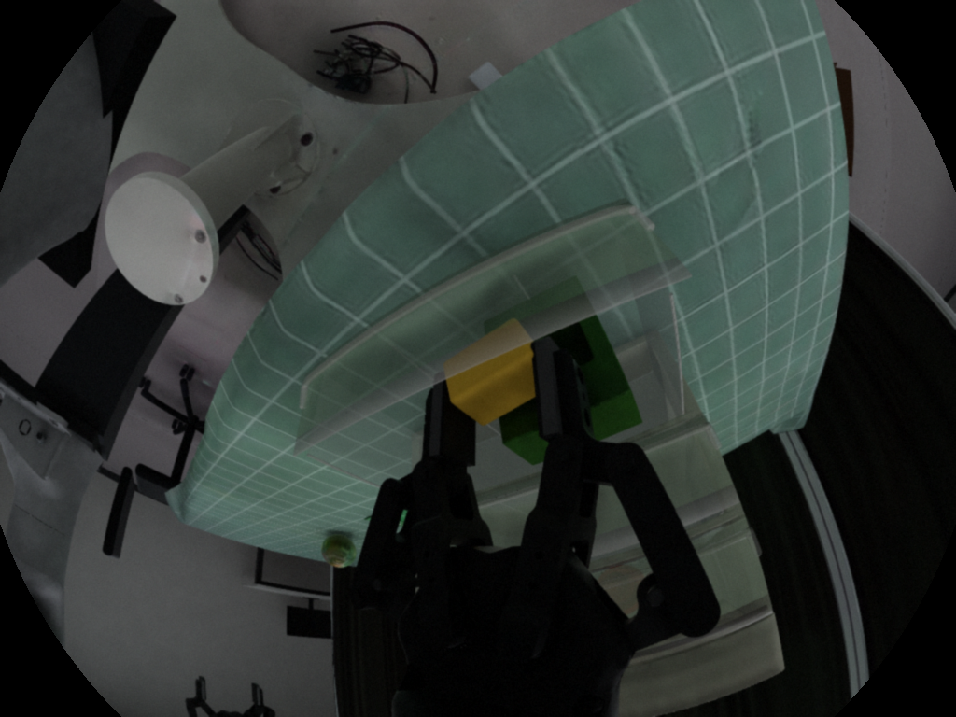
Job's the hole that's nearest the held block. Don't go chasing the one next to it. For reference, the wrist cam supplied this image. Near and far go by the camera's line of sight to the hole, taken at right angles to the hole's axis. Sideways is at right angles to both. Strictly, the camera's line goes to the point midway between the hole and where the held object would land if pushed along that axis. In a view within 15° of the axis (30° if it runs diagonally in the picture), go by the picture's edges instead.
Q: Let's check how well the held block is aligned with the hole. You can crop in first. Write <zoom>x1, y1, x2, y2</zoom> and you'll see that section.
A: <zoom>360, 260, 650, 550</zoom>
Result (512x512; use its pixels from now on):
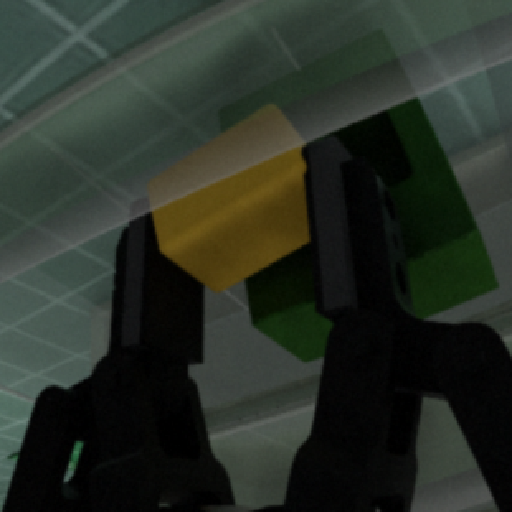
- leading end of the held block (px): (268, 225)
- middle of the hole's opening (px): (333, 170)
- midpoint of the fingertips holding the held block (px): (247, 207)
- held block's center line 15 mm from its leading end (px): (237, 194)
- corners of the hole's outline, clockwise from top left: (261, 166), (386, 107), (415, 175), (276, 237)
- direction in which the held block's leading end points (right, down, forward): [0.54, 0.53, 0.66]
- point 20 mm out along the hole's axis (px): (299, 124)
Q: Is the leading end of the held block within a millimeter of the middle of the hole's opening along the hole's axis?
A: no
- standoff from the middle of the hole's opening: 4.4 mm
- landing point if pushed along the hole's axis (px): (276, 234)
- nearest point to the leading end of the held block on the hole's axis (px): (326, 161)
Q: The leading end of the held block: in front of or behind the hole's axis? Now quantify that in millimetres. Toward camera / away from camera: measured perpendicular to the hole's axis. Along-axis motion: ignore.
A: 4.0 mm in front
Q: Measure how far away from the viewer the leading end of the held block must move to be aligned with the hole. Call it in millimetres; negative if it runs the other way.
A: 4.0
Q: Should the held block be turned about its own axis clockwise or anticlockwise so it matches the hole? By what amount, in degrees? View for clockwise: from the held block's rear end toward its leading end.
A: 8.0° clockwise
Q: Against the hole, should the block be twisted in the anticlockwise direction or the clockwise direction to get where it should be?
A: clockwise
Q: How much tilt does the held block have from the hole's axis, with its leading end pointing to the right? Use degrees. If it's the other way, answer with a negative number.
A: 0.6
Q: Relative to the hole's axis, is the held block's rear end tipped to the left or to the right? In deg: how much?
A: 0.6° left
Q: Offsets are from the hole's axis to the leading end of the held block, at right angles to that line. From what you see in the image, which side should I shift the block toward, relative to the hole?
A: The right
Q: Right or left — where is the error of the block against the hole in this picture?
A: Left
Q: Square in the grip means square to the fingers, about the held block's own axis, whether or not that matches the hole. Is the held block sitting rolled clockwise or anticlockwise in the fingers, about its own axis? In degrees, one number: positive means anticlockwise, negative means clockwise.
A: 18.6
